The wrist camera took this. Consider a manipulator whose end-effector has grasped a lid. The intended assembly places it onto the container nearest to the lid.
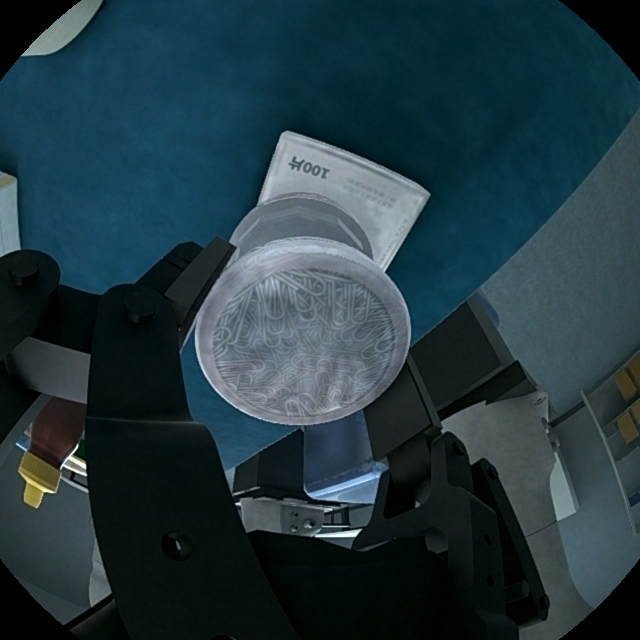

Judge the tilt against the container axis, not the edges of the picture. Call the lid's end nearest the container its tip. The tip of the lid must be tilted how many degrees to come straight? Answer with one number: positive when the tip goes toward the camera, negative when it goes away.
+12.4°
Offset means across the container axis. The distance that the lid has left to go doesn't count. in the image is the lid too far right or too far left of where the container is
too far right
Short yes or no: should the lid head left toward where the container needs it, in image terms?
Yes
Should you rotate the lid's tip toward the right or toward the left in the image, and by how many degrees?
Toward the right, 4.2°
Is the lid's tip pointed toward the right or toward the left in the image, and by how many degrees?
Toward the left, 4.2°
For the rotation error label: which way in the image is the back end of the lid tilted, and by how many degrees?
Right, 4.2°
